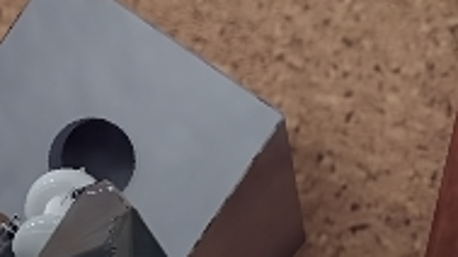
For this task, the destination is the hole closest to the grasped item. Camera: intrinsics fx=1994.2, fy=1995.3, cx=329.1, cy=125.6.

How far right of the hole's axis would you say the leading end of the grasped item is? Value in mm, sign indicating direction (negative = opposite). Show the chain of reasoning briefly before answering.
Leading end at (83, 167), hole at (91, 160)
Gap along the axis ≈ 28.0 mm
Pushed straight in, it lands at (106, 160)
Its miss has a component of 14.4 px right
Scale that way ≈ 8.7 px/mm
Offset = 14.4 / 8.7 = 1.7 mm
So: +1.7
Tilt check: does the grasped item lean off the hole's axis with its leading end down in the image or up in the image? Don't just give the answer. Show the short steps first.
Leading end at (83, 167)
10 mm back along its center line: (69, 201)
If it were straight, that would be at (73, 170)
The difference has a component of 31.6 px down in the image
At about 10.38 px/mm, that's 31.6 / 10.38 = 3.0 mm
Its back end leans asin(3.0 / 10) = 17° that way, so its leading end points up in the image
So: Up
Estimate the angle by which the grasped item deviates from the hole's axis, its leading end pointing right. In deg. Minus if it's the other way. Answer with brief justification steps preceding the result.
Leading end at (83, 167)
10 mm back along its center line: (69, 201)
If it were straight, that would be at (73, 170)
The difference has a component of 4.3 px left
At about 10.41 px/mm, that's 4.3 / 10.41 = 0.4 mm
Its back end leans asin(0.4 / 10) = 2° that way, so its leading end points right
So: +2
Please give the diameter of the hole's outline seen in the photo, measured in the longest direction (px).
87 px
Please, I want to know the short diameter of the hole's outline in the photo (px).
86 px
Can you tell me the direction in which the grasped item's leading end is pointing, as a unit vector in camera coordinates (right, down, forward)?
[0.01, -0.31, 0.95]
